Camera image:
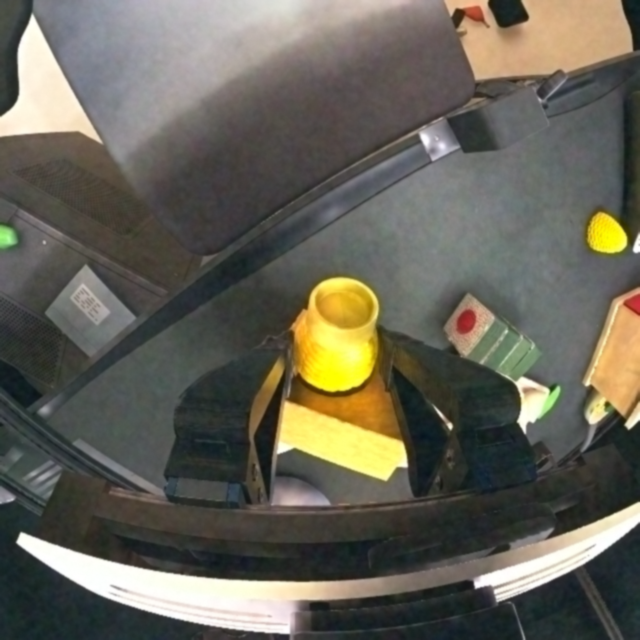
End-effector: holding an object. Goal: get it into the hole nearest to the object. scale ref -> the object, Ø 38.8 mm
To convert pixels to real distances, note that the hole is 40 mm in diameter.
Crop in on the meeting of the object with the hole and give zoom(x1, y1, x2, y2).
zoom(230, 210, 420, 400)
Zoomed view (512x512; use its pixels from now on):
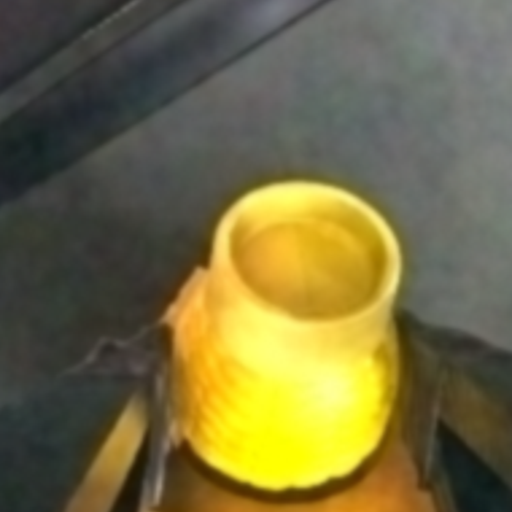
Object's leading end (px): (278, 391)
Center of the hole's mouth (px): (278, 410)
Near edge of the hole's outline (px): (264, 503)
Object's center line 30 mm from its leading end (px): (300, 287)
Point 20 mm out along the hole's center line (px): (290, 330)
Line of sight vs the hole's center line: 40°
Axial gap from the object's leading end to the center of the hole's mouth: 5 mm
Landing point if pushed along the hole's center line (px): (275, 410)
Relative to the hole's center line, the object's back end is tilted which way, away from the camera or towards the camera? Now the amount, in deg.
Towards, 11°
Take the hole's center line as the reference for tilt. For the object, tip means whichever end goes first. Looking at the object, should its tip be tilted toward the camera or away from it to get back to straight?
toward
